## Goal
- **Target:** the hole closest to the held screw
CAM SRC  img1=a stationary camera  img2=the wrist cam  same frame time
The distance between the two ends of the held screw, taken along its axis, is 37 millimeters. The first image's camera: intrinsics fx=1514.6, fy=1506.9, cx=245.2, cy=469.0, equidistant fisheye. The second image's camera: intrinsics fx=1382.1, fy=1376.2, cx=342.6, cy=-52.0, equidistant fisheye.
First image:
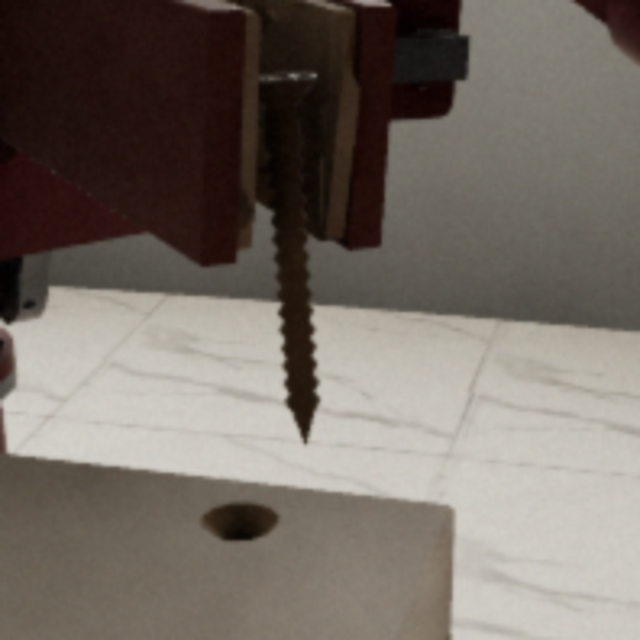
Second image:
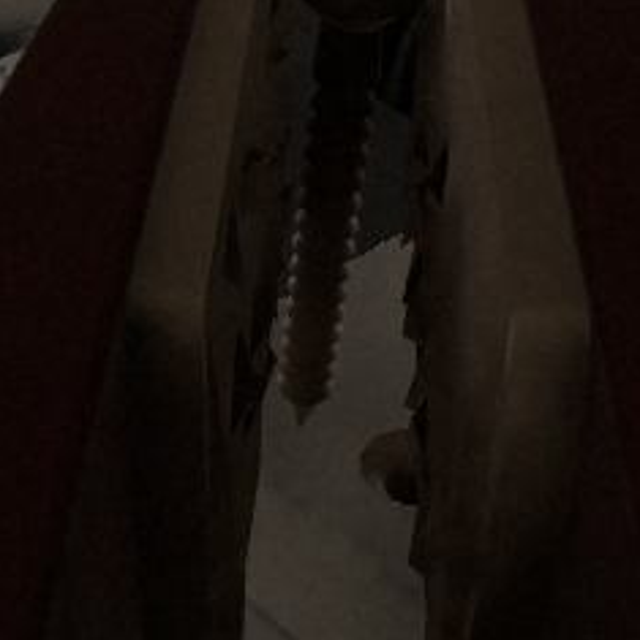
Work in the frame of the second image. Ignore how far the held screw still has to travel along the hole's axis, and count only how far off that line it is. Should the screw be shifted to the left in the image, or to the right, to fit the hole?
It should be shifted to the right.
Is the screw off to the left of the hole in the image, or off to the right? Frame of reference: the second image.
It's off to the left.
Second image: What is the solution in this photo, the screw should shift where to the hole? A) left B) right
B
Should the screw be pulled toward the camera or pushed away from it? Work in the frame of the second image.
pushed
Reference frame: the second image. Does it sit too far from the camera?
No.
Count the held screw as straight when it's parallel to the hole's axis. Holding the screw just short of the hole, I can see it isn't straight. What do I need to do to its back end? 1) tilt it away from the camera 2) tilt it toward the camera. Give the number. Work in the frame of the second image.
1
